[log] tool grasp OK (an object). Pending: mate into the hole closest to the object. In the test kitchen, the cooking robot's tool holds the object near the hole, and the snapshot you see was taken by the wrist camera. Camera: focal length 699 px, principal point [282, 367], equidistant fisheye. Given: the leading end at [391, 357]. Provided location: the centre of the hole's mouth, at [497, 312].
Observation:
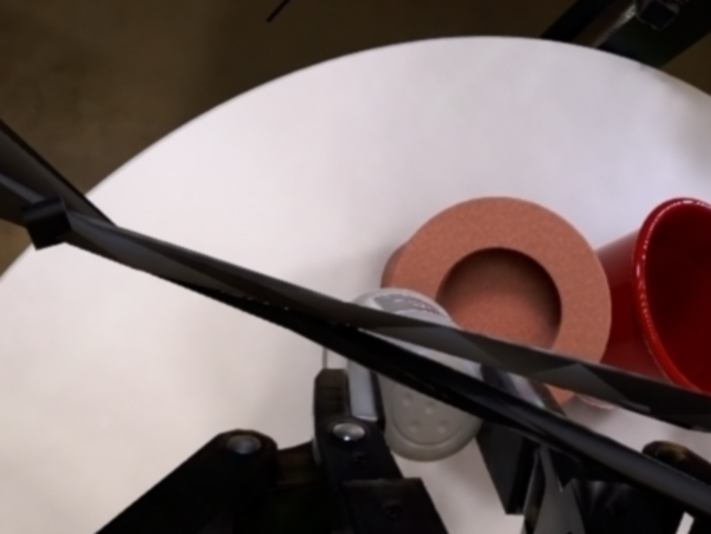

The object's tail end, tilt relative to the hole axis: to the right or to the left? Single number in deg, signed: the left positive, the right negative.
-19.7
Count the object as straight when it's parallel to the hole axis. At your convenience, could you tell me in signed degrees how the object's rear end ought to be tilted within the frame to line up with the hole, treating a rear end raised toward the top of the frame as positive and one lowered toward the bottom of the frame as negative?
-4.0°
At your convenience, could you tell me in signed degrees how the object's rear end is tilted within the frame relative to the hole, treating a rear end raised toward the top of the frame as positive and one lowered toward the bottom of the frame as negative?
+4.0°
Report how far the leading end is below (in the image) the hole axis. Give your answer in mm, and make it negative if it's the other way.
10
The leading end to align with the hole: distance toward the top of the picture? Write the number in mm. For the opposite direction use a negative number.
10
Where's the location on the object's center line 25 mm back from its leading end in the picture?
[401, 370]
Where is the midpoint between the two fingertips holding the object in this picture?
[422, 388]
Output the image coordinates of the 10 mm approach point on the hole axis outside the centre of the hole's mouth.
[495, 316]
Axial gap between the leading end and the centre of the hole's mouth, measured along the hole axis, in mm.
Hard to tell from nearly end-on: roughly 29 to 56 mm. A look from the side would help.
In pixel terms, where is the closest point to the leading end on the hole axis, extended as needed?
[486, 333]
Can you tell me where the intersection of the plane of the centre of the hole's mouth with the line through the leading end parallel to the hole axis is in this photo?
[417, 333]
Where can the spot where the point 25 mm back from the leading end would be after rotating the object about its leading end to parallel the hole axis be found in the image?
[372, 375]
